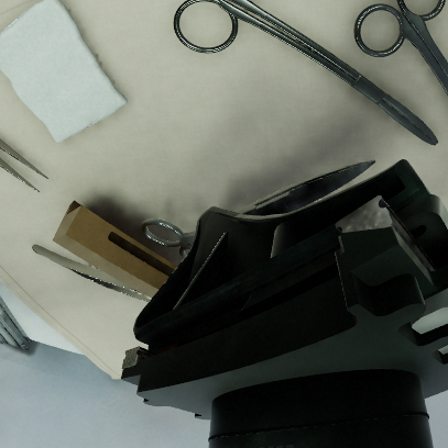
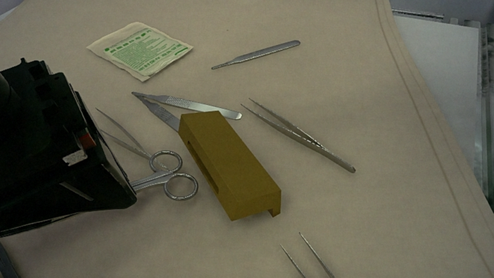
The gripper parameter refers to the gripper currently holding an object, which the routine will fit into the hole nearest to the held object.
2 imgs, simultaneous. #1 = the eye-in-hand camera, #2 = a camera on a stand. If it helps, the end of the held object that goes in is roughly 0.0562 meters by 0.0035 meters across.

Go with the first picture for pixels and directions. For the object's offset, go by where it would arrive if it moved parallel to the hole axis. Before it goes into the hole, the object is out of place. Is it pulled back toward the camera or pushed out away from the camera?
Pushed out
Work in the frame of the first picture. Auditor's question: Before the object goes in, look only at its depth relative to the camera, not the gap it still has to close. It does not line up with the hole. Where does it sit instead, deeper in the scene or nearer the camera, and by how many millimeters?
Deeper in the scene, 14 mm
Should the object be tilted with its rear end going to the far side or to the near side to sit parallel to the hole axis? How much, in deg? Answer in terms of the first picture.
1° to the near side
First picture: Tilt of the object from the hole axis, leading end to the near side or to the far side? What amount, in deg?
1° to the near side
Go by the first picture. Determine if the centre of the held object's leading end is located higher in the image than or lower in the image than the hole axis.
Higher
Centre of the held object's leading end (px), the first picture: [170, 249]
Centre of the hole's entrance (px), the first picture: [147, 258]
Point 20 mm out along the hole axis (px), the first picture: [163, 256]
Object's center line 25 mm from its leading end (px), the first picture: [193, 240]
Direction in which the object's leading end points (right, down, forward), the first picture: [-0.64, 0.35, 0.68]
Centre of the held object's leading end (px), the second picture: [188, 168]
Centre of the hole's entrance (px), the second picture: [202, 165]
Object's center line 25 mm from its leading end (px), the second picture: [159, 178]
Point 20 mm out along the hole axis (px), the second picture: [178, 170]
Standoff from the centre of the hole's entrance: 6 mm
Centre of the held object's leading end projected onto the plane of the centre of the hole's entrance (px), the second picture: [194, 167]
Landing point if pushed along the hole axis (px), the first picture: [166, 250]
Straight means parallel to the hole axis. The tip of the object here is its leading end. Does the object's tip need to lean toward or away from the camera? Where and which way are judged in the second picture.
It needs to lean away from the camera.
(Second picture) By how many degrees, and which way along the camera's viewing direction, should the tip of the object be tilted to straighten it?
3° away from the camera
